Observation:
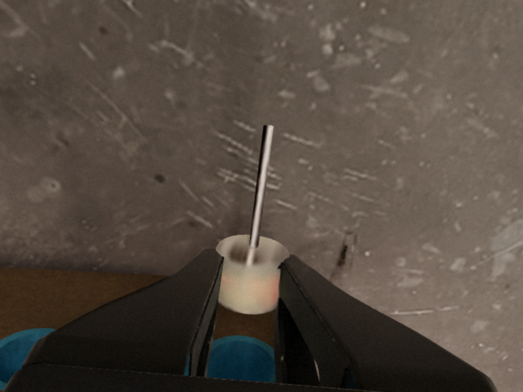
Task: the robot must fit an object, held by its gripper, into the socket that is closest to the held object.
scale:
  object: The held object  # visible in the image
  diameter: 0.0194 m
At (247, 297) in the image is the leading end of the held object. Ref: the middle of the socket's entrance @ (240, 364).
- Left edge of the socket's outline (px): (206, 360)
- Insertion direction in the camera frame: [-0.11, 0.90, 0.41]
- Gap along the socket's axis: 25.0 mm
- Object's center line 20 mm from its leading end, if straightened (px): (255, 233)
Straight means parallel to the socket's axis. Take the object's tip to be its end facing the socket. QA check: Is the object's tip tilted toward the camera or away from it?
The tip is tilted 7° toward the camera.
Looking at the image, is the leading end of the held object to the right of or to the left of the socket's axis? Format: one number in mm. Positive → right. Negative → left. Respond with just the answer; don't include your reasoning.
-0.5
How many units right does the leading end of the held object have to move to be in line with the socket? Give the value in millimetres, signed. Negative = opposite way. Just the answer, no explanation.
0.5
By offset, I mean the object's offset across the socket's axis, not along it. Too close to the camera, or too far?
Too close.
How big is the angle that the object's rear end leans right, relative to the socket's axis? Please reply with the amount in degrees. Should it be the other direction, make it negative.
0
